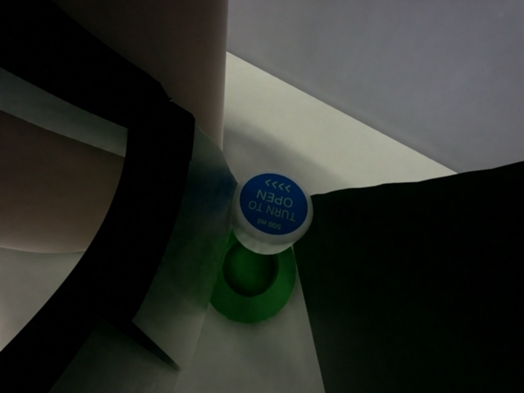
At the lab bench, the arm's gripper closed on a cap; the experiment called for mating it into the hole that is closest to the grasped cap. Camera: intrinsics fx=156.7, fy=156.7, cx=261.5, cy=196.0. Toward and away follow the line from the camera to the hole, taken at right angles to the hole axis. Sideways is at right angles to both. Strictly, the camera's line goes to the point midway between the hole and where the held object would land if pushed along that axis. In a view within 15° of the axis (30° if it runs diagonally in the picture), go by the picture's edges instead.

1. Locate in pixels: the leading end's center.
(266, 218)

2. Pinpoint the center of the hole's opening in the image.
(251, 262)

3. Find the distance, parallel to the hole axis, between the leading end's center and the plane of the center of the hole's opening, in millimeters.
Unclear from nearly end-on: roughly 27 to 38 mm. A look from the side would settle it.

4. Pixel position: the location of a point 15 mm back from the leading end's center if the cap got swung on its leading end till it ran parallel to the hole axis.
(274, 201)

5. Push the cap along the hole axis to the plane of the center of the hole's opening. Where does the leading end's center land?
(255, 240)

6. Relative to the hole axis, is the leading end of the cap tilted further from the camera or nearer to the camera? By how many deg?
further, 2.6 degrees

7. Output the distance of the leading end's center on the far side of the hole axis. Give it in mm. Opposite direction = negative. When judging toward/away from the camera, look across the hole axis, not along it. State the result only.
12.4
